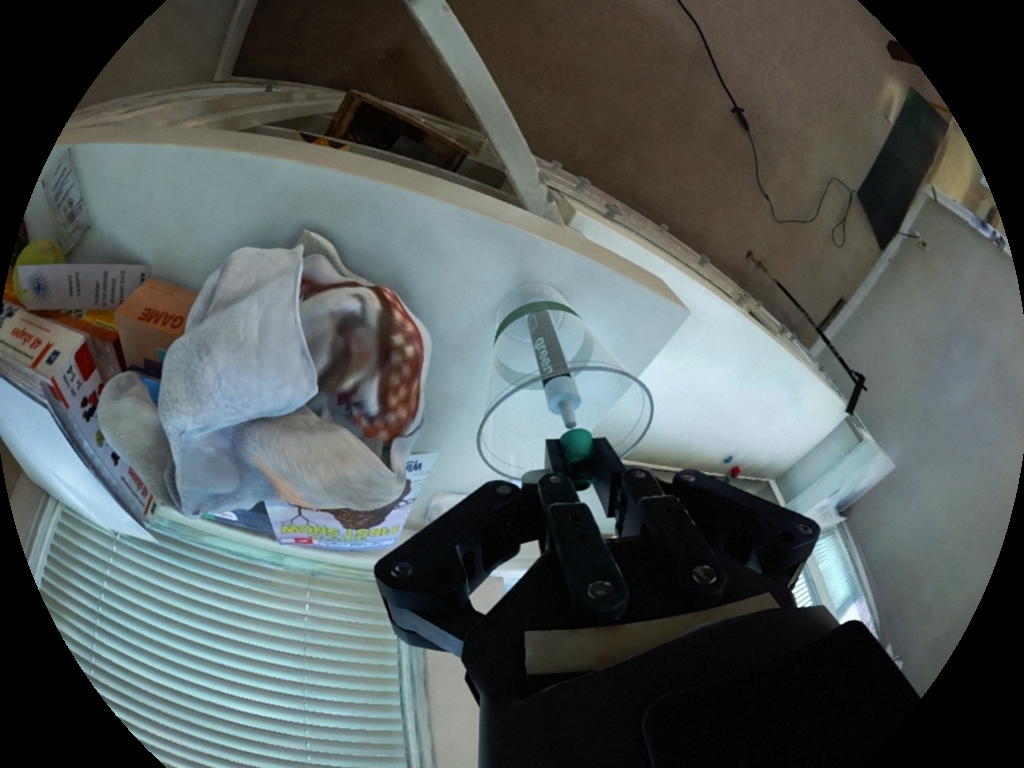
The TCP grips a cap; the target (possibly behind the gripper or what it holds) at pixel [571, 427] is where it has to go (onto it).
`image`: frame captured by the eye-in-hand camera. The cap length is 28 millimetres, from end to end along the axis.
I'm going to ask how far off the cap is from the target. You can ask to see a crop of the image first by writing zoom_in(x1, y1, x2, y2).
zoom_in(530, 410, 630, 510)
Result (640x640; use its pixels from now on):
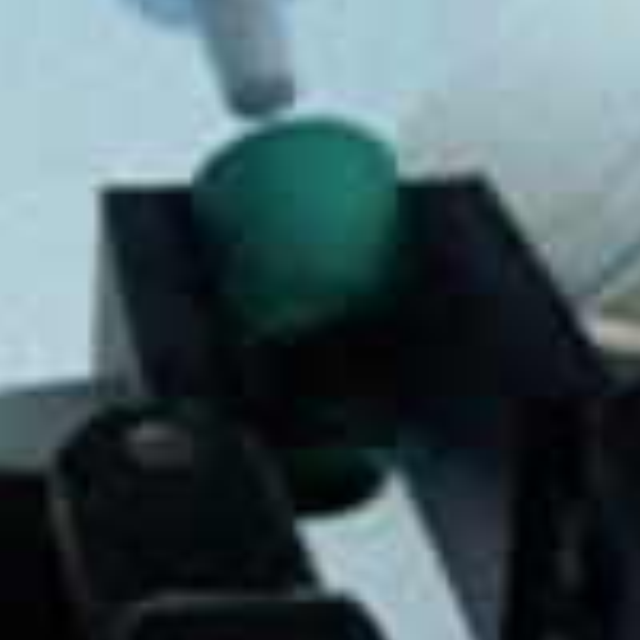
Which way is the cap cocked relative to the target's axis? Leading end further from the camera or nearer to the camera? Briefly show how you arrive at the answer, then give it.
If it were straight, the cap would be seen about 56° from end-on
It's seen about 48° from end-on
Its rear end leans 56 - 48 = 8° nearer to the camera, so its leading end points further from the camera
Answer: further
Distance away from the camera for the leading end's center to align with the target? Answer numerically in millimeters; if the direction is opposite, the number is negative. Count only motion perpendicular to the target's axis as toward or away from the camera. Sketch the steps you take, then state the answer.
Leading end at [288, 191], target at [268, 113]
Gap along the axis ≈ 4.6 mm
Pushed straight on, it lands at [274, 145]
Its miss has a component of 33.1 px further from the camera
Scale that way ≈ 7.49 px/mm
Offset = 33.1 / 7.49 = 4.4 mm
Answer: -4.4
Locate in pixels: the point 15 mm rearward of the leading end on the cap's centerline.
[306, 343]
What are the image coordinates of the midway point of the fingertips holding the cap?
[286, 300]
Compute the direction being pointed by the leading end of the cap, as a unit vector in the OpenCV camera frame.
[0.03, -0.62, 0.78]
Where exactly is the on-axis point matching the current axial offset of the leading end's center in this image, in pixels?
[282, 159]
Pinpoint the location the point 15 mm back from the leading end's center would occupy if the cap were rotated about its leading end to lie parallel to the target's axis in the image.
[335, 353]
